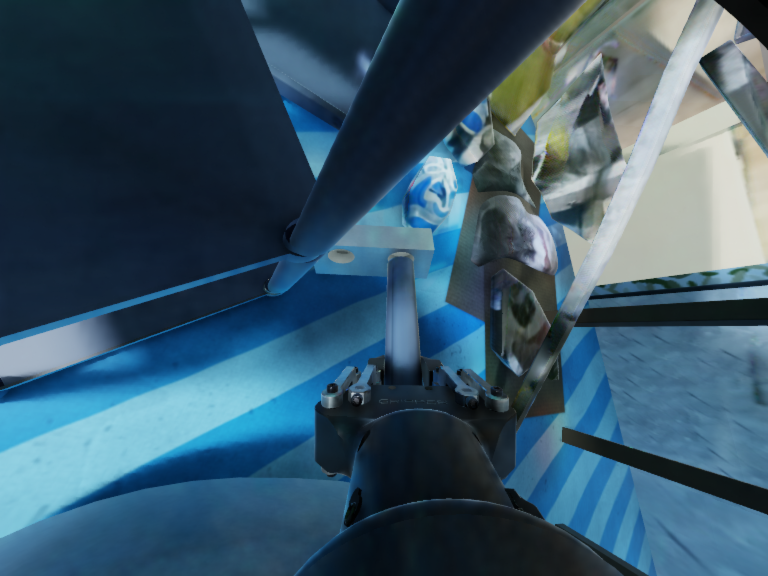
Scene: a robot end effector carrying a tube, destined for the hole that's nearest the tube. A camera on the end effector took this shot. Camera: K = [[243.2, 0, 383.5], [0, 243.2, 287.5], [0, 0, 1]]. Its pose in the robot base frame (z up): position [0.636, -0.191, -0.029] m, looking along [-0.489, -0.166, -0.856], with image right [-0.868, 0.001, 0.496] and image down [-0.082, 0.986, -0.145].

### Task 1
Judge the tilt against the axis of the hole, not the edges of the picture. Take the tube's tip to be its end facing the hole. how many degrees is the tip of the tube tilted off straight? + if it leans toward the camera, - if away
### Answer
-5°
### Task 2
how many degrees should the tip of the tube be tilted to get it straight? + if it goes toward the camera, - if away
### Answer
+5°
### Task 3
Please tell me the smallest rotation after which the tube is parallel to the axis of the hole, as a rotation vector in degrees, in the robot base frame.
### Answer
[-4, 0, 3]
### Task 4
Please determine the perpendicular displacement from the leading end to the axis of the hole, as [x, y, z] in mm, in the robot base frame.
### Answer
[-0.8, 0.2, 0.0]
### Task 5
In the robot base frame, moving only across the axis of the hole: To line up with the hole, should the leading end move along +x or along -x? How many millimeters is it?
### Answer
0.8 mm -x
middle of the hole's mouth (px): (400, 259)
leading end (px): (400, 263)
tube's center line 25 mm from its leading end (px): (400, 276)
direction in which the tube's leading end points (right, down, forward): [0.03, -0.72, 0.70]
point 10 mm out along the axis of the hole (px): (401, 264)
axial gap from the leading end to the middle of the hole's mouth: 8.2 mm
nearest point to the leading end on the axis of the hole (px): (401, 263)
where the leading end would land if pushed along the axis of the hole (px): (400, 259)
